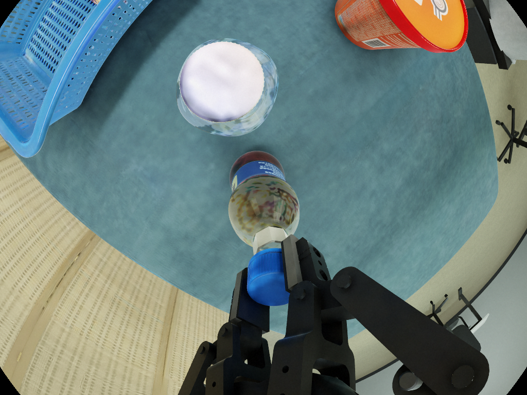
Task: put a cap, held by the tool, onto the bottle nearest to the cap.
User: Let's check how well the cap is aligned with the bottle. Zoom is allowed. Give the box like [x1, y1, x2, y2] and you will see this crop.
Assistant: [230, 220, 330, 320]
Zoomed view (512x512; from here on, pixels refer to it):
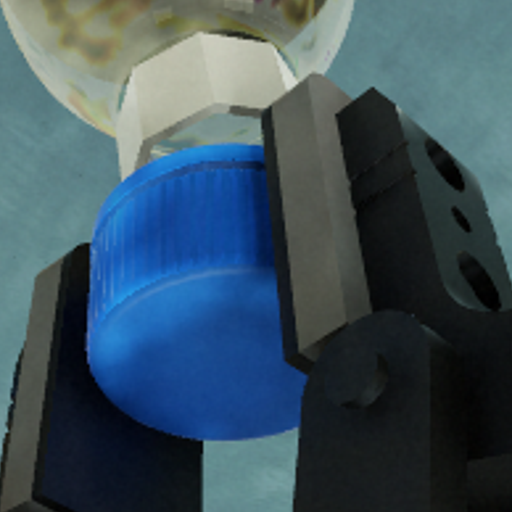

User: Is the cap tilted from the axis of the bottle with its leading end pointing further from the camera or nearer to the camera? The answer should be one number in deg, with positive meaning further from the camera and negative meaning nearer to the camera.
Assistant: 2

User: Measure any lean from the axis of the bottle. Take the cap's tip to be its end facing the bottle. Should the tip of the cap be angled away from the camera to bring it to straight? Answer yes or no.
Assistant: no

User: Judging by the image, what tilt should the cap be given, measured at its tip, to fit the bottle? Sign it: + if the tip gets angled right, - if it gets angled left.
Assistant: -6°

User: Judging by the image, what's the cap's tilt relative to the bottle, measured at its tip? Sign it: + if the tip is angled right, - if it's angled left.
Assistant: 6°

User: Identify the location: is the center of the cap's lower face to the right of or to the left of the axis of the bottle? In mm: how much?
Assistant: Left, 1.5 mm

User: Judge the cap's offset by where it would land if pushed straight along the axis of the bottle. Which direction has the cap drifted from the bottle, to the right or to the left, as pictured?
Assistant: It has drifted to the left.

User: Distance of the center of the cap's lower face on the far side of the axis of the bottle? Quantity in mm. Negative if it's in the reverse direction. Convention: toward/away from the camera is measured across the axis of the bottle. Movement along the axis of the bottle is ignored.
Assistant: -0.6

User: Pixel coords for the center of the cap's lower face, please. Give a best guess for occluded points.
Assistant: [227, 244]

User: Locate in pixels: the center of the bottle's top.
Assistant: [226, 183]

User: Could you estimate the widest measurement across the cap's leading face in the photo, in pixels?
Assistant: 269 px

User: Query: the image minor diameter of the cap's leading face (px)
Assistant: 189 px

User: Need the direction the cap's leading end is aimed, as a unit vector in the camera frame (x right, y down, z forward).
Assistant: [0.01, -0.43, 0.90]

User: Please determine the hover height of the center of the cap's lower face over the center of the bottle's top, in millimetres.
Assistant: 11.0 mm

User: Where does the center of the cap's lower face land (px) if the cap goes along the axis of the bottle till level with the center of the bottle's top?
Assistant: [213, 182]
